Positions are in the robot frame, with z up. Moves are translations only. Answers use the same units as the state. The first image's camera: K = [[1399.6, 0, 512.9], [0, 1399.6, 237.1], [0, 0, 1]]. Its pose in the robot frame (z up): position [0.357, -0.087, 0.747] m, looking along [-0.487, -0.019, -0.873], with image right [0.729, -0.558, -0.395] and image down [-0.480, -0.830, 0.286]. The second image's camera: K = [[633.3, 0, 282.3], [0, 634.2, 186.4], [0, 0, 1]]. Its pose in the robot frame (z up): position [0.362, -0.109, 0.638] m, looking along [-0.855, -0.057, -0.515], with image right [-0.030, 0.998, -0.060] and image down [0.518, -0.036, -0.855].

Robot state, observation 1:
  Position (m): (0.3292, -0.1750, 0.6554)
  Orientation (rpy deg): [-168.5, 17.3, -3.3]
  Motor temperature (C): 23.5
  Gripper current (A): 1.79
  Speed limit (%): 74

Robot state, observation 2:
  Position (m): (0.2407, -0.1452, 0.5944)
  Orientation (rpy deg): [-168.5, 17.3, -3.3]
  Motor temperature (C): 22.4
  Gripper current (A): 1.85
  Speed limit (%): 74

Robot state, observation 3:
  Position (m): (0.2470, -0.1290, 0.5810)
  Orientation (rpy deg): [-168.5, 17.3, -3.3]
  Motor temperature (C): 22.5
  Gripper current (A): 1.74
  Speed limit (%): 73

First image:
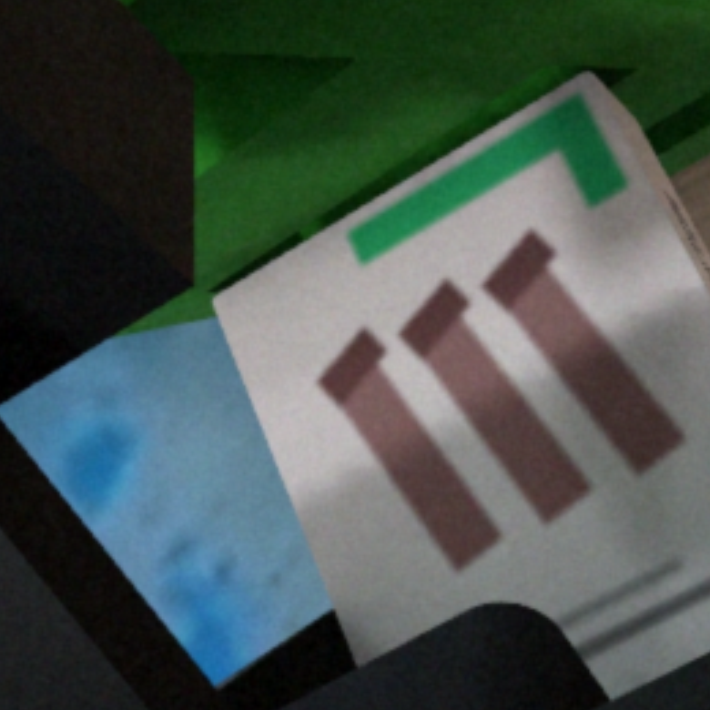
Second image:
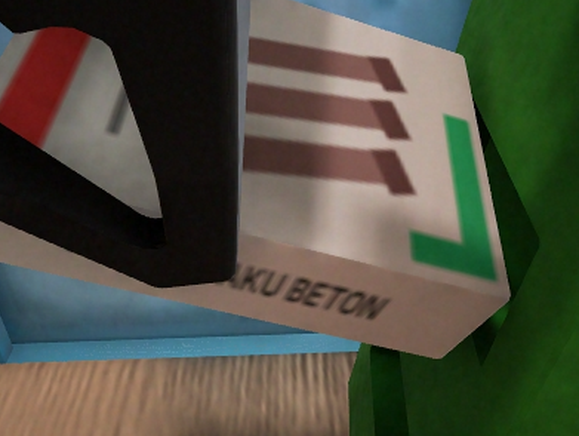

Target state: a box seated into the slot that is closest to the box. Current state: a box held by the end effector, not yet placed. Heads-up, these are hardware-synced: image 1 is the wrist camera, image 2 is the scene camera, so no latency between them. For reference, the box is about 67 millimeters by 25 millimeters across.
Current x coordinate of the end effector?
0.2470

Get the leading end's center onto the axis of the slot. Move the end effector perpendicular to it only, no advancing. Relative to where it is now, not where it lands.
(-0.0001, -0.0001, -0.0004)

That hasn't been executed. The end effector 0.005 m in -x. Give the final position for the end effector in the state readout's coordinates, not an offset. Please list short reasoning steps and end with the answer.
Now at (0.2470, -0.1290, 0.5810)
Move by (-0.0050, 0.0000, 0.0000)
x: 0.2470 - 0.0050 = 0.2420
y: -0.1290 + 0.0000 = -0.1290
z: 0.5810 + 0.0000 = 0.5810
=> (0.2420, -0.1290, 0.5810)
